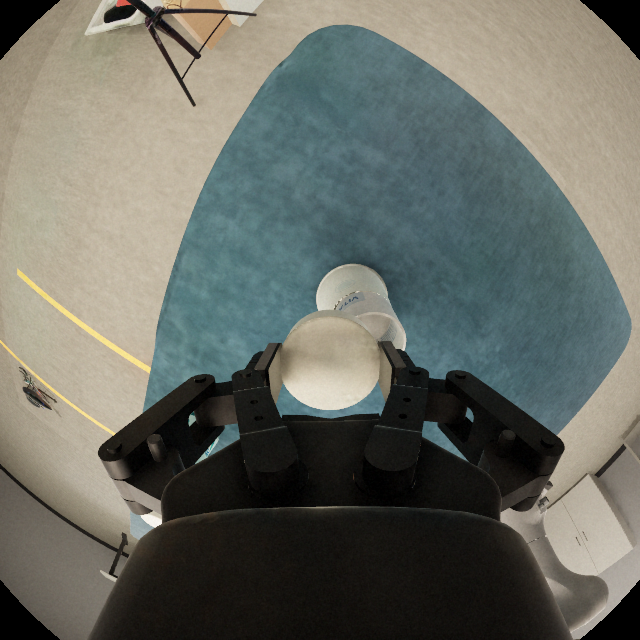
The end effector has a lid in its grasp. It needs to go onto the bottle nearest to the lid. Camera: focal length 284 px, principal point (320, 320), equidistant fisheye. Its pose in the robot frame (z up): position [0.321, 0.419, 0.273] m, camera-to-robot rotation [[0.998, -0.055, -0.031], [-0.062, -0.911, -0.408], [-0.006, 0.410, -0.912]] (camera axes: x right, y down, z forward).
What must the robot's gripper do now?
Tilt the lid's back end 9° away from the viewer, pivoting on its leading end. Shift the lid 27 mm to the right and 14 mm away from the viewer. Then slide it straight on.
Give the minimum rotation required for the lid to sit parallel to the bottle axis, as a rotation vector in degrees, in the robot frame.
[9, 1, 0]
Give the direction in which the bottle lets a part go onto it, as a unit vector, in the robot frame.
[0.00, 0.00, -1.00]
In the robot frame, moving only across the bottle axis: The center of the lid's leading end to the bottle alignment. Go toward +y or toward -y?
-y
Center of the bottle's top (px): (371, 344)
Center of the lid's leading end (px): (329, 353)
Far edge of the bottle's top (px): (376, 373)
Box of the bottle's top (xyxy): [336, 311, 406, 374]
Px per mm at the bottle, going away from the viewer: 1.3
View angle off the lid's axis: 22°
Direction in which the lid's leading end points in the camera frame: [0.03, -0.27, 0.96]
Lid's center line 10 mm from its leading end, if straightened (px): (330, 362)
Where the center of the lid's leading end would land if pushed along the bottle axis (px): (329, 334)
